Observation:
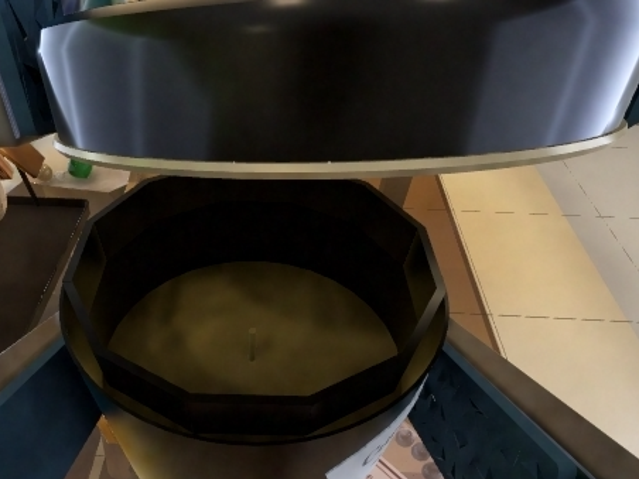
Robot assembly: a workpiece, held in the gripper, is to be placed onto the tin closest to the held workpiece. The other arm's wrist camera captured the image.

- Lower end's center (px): [315, 125]
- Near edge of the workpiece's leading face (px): [326, 180]
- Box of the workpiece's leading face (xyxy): [54, 103, 621, 180]
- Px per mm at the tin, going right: 6.3
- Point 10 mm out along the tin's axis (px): [254, 191]
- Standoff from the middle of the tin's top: 16 mm
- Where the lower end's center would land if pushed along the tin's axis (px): [302, 229]
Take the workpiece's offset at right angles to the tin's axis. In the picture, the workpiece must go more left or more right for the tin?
More left
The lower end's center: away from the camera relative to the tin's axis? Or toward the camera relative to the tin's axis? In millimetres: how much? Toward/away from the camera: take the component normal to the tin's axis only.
Away, 7 mm
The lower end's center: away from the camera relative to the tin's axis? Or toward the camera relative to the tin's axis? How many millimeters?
Away, 7 mm
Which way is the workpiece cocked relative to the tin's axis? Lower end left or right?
Right
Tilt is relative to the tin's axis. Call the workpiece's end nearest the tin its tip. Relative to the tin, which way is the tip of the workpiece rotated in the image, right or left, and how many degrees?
Right, 4 degrees
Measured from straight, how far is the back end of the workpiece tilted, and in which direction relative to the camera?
17°, away from the camera
